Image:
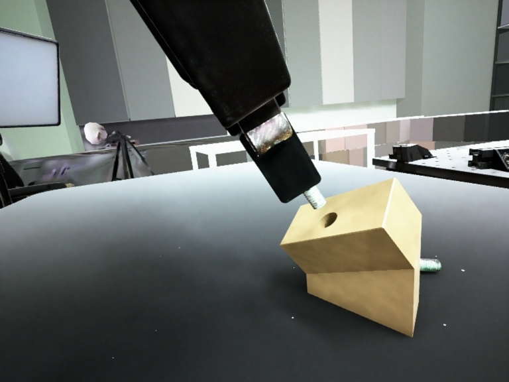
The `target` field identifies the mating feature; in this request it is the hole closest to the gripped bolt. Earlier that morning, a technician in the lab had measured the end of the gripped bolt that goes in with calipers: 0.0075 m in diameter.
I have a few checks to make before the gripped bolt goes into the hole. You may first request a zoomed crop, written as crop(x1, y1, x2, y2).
crop(270, 150, 370, 250)
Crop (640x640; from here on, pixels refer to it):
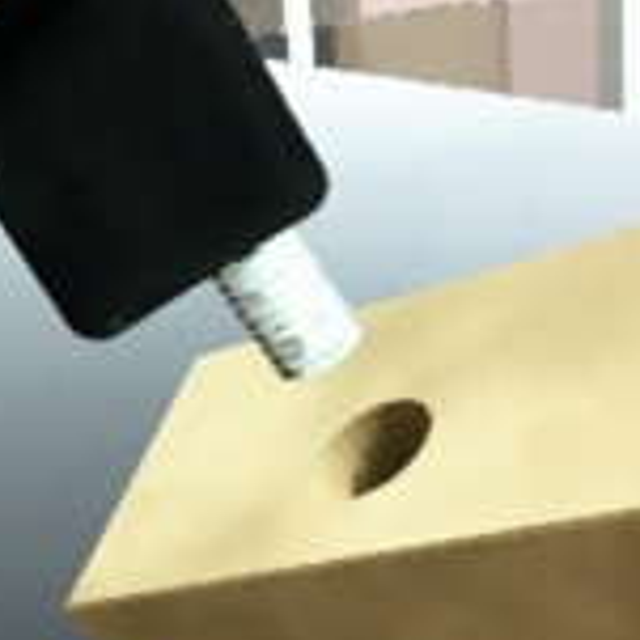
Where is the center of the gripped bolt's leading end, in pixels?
[318, 349]
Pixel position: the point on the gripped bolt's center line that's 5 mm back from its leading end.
[285, 300]
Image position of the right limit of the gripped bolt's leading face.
[359, 321]
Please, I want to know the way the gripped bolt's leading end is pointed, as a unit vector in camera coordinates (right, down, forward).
[0.59, 0.77, 0.25]
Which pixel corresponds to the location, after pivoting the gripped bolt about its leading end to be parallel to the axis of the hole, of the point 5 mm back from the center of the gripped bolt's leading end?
[281, 304]
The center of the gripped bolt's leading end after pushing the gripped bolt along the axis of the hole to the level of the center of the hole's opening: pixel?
[387, 432]
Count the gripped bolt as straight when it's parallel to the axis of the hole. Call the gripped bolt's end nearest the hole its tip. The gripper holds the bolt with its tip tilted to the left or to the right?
The tip is tilted to the left.
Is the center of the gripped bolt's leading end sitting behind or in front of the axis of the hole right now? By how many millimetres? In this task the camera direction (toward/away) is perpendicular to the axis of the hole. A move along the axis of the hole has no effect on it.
0 mm
